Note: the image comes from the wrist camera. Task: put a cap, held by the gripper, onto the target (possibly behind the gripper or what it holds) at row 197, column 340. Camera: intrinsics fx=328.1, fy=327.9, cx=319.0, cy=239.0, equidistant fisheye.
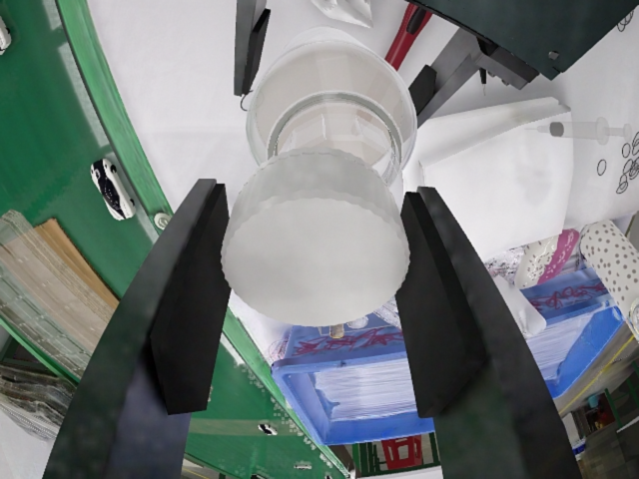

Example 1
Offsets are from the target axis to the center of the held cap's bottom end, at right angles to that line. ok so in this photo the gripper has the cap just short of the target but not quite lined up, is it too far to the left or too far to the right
too far to the left
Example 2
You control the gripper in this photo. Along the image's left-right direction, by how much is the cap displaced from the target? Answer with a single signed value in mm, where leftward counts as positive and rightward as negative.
+6.2 mm
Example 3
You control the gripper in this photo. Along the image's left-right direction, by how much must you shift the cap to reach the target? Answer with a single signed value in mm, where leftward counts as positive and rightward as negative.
-6.2 mm
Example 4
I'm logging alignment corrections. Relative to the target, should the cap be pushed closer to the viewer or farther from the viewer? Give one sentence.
It should be pushed closer to the viewer.
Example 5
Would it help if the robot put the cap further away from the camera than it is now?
No
